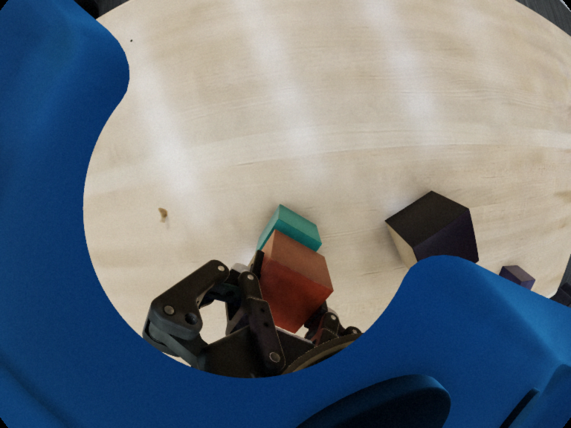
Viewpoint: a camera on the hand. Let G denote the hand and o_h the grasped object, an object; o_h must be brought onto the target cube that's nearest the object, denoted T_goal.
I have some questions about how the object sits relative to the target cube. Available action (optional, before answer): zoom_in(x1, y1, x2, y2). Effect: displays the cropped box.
zoom_in(210, 180, 370, 340)
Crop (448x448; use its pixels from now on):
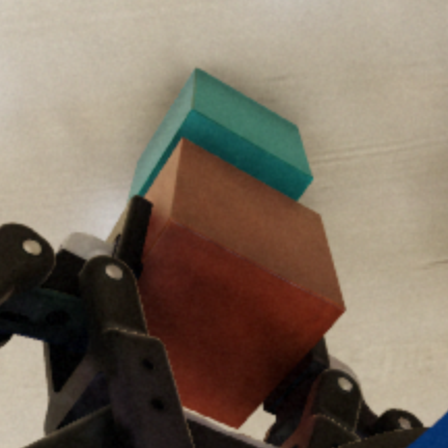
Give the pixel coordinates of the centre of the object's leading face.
(210, 238)
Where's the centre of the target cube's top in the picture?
(217, 200)
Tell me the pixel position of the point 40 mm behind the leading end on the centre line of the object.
(207, 314)
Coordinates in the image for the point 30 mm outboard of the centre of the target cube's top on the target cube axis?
(216, 251)
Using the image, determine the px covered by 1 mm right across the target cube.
3.2
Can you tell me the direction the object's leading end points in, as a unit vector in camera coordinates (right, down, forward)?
[0.02, -0.32, 0.95]
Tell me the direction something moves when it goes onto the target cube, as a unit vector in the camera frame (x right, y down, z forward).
[0.01, -0.32, 0.95]
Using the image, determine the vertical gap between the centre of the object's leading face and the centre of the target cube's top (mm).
6 mm
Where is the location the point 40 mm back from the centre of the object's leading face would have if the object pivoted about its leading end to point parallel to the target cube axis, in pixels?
(208, 315)
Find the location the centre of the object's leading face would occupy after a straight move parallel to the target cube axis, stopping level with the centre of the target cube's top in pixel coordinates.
(211, 228)
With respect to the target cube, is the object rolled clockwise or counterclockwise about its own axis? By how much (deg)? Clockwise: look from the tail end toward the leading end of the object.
0°
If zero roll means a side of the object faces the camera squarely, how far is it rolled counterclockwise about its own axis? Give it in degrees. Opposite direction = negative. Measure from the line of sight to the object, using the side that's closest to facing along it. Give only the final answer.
-29
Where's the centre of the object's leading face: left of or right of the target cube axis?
Left
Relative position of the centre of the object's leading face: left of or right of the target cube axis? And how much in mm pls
Left, 2 mm
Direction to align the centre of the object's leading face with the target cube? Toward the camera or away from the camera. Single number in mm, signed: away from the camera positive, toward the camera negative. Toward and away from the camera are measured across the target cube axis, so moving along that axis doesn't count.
-10
